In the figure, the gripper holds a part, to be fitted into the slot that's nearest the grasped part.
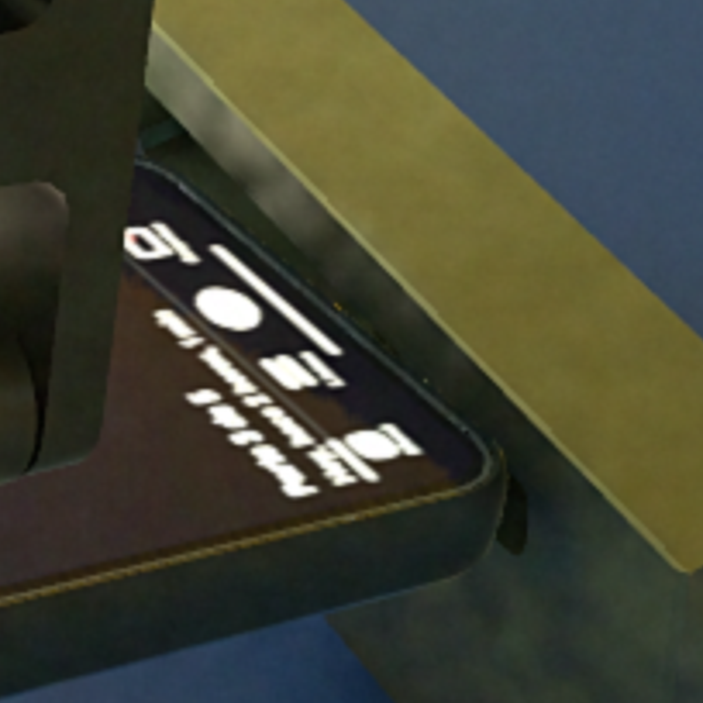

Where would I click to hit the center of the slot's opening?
(315, 304)
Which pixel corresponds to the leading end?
(326, 335)
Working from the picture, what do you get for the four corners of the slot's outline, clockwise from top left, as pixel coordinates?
(132, 72), (530, 494), (524, 570), (136, 146)
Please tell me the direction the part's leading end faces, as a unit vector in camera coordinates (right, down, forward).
[0.78, -0.09, 0.62]
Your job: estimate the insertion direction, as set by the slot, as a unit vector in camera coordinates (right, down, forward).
[0.81, -0.34, 0.48]
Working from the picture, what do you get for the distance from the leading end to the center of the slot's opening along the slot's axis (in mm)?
2.0
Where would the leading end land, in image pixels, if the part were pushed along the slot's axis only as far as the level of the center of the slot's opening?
(342, 327)
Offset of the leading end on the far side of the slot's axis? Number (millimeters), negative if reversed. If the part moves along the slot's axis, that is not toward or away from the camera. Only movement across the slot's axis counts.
-3.9
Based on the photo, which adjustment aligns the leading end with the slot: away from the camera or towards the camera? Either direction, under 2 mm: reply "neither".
Away
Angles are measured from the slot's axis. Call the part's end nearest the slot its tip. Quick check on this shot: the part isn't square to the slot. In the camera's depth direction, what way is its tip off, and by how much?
Away from the camera, 12°
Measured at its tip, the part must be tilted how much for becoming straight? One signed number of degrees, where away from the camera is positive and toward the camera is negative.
-12°
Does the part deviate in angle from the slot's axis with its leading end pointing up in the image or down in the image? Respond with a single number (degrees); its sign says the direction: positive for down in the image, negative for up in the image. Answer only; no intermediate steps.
12
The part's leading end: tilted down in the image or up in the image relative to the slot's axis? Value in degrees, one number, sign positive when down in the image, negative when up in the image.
12
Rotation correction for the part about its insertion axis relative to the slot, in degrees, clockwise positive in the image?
+8
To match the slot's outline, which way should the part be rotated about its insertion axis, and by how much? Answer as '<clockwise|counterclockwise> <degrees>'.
clockwise 8
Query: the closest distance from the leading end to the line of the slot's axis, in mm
5.2
